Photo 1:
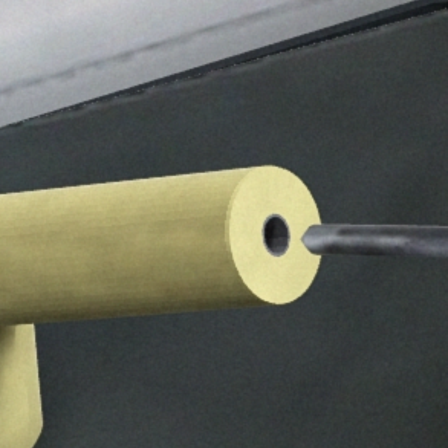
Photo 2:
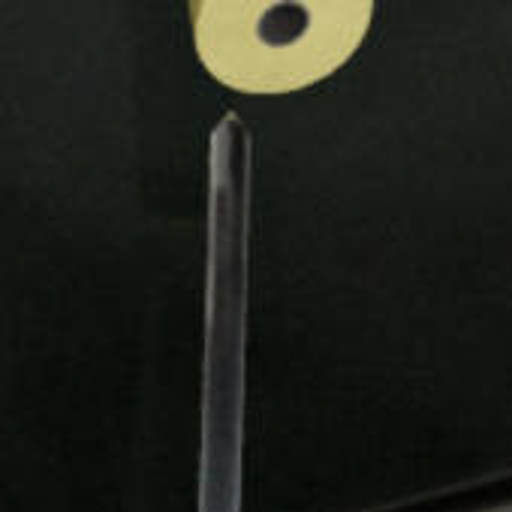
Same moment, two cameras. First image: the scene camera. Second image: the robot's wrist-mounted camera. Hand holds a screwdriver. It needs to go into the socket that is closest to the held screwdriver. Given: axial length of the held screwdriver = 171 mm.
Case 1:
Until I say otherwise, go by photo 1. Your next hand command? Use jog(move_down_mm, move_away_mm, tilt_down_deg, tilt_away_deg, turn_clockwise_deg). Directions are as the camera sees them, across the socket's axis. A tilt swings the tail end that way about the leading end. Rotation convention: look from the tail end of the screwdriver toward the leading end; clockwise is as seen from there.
jog(-0.8, 7.4, -4, 9, 0)
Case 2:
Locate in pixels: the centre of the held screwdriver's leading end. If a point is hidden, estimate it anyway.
(299, 239)
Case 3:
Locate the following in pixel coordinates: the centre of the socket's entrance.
(276, 235)
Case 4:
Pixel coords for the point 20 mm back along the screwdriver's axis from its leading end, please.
(406, 239)
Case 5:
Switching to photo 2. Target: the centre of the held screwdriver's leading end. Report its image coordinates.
(230, 110)
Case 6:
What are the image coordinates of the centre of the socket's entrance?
(283, 24)
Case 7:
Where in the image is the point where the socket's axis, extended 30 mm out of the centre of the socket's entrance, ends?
(326, 314)
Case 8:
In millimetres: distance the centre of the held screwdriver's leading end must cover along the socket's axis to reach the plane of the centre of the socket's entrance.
10.6 mm
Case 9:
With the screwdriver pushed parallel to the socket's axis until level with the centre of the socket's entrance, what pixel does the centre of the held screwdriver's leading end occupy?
(215, 5)
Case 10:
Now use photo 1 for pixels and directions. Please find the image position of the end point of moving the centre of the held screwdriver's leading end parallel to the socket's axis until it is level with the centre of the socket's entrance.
(237, 244)
